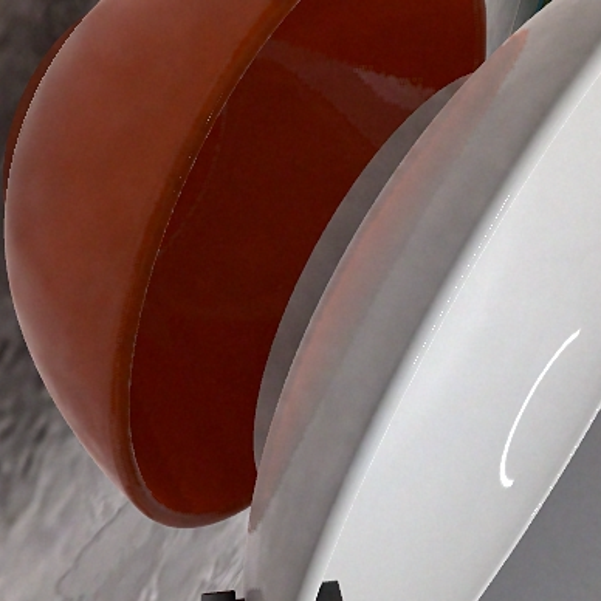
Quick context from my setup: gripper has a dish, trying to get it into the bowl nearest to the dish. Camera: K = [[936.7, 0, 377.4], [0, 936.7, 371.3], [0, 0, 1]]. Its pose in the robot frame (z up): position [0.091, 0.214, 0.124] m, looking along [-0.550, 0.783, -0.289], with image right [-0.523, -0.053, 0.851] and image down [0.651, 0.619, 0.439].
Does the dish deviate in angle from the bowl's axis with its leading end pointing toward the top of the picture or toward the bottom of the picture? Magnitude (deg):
Up, 3°
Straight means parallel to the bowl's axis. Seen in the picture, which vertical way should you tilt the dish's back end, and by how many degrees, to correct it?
Up, 3°
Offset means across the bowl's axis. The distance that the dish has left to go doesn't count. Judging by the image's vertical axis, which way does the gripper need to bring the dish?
Up
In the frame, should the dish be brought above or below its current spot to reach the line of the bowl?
Above
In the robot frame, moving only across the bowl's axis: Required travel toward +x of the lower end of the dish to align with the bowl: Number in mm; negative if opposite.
3
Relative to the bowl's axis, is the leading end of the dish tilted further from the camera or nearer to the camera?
Further
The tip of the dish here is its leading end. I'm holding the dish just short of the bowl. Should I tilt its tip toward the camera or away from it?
Toward the camera.
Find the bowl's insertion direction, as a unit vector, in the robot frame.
[0.00, 0.00, -1.00]
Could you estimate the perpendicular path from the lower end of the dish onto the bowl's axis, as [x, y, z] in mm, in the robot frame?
[3.2, -7.7, 0.0]
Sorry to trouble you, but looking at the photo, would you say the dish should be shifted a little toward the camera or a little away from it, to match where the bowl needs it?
toward
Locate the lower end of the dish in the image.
(405, 299)
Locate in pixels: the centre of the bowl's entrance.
(337, 250)
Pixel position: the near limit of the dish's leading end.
(309, 254)
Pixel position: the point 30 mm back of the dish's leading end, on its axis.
(546, 376)
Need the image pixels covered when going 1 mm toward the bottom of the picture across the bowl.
5.5
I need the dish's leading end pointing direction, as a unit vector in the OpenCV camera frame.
[-0.81, -0.48, 0.33]
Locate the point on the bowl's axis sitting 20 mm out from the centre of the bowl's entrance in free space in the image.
(432, 296)
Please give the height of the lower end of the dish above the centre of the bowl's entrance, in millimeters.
13 mm
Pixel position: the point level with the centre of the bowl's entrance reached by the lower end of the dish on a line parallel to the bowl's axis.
(345, 270)
